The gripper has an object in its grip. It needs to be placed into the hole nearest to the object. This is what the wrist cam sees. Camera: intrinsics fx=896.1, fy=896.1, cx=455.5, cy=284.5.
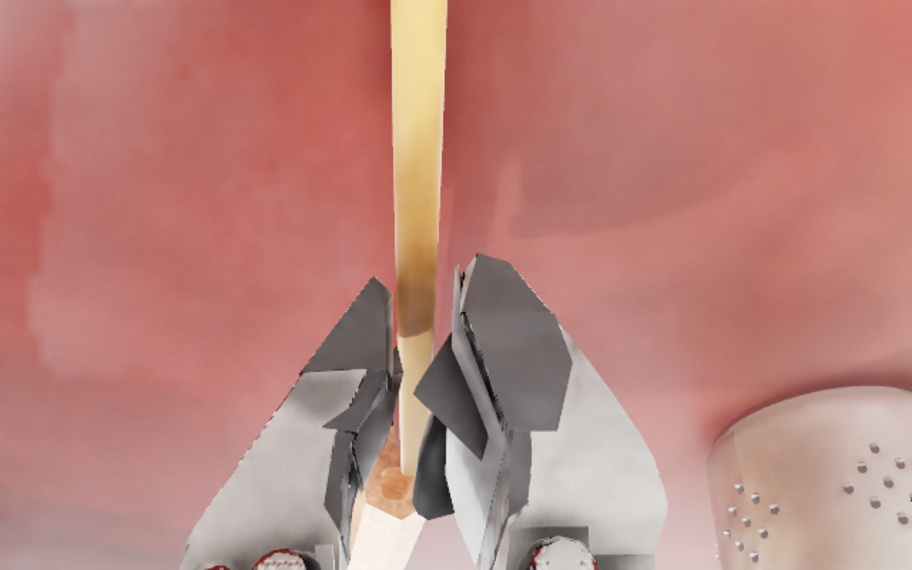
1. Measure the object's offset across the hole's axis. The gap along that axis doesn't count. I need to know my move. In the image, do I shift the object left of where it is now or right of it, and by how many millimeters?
Left of it, 2.2 mm

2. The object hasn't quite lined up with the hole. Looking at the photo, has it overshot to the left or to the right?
It has overshot to the right.

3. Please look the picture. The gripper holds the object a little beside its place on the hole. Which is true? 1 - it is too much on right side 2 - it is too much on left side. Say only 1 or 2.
1

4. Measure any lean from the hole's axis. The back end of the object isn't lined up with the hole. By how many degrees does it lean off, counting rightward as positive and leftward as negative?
-6.4°

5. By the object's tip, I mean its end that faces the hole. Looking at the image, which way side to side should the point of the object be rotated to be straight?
Left

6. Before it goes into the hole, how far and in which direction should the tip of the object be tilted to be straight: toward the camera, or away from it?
8.1° toward the camera

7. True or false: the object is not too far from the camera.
False

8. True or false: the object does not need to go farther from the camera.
True
